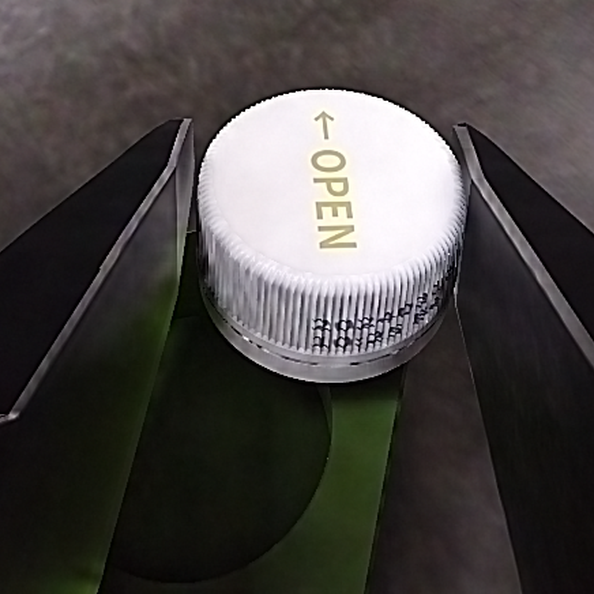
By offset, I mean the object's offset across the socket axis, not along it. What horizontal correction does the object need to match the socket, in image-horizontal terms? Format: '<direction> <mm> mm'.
left 16.0 mm
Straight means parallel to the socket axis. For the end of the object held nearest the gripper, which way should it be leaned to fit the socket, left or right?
left
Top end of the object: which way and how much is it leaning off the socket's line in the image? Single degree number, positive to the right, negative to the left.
3°
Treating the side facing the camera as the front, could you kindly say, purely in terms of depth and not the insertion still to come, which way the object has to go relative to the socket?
Toward the front
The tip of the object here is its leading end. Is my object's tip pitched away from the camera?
No.
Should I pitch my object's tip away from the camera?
Yes.
